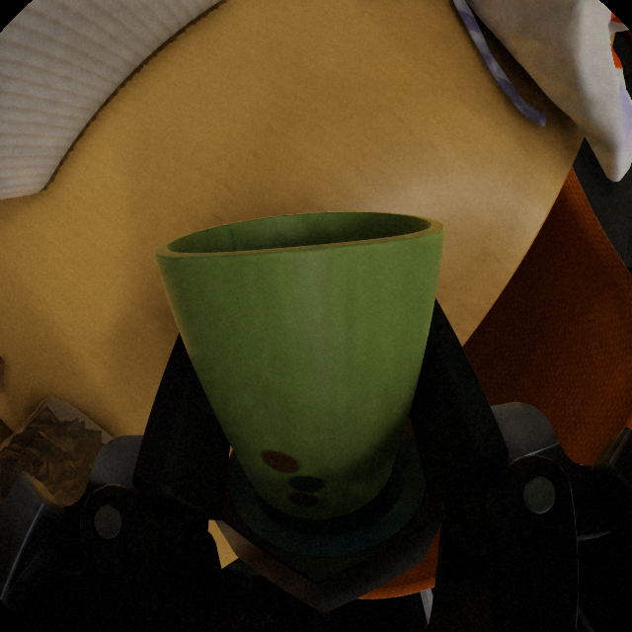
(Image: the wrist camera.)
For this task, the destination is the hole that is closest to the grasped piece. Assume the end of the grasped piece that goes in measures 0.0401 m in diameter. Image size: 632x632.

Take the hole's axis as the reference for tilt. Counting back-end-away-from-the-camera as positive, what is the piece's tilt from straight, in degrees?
-5 degrees

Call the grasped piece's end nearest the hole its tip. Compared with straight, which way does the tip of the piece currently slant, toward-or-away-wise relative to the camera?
Away from the camera

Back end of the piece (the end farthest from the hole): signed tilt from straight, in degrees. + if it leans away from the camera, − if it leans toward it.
-5°

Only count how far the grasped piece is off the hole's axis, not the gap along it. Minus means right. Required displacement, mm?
-1.7 mm
